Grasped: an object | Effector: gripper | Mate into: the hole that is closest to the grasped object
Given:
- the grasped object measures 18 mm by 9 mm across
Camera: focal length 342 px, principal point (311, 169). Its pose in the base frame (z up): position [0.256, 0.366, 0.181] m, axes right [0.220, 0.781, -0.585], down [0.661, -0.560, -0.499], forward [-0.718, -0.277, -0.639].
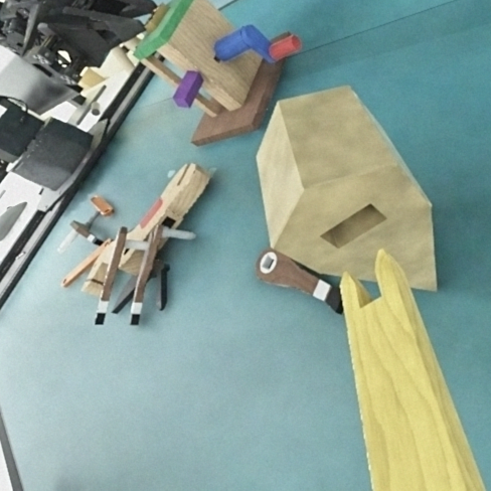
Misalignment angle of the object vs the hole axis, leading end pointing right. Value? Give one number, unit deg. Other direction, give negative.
5
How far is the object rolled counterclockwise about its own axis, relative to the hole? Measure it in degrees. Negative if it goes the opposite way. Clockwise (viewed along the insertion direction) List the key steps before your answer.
Across its leading end, its midline runs from (348, 278) to (389, 252)
Matched to the hole, that would run from (347, 277) to (389, 253)
So it's rolled about 2° counterclockwise
Answer: 2
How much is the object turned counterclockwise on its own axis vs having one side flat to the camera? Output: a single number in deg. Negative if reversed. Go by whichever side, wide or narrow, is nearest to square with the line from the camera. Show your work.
Across its leading end, its midline runs from (348, 278) to (389, 252)
Square to the camera, that would run from (343, 271) to (393, 259)
So it's rolled about 25° counterclockwise
Answer: 25
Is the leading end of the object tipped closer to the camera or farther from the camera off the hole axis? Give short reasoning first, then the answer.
If it were straight, the object would be seen about 62° from end-on
It's seen about 48° from end-on
Its back end leans 62 - 48 = 14° closer to the camera, so its leading end points farther from the camera
Answer: Farther
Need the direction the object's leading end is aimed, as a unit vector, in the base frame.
[-0.97, 0.00, -0.26]
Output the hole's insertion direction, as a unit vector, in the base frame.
[-1.00, 0.00, 0.00]
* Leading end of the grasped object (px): (368, 265)
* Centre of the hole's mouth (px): (353, 227)
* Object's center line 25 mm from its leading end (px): (387, 338)
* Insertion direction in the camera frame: [-0.22, -0.66, 0.72]
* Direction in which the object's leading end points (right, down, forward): [-0.06, -0.51, 0.86]
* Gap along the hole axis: 15.7 mm
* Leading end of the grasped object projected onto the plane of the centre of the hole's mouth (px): (353, 227)
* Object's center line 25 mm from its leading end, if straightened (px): (400, 346)
